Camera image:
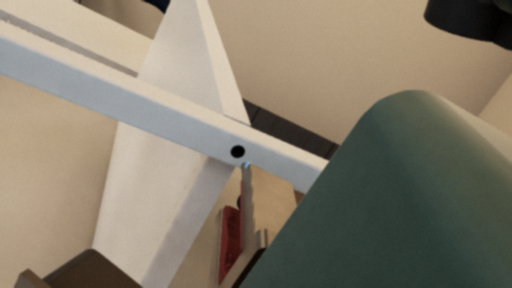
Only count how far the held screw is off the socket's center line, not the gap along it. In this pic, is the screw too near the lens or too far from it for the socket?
Too near
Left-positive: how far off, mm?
-2 mm
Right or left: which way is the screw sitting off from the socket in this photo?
right
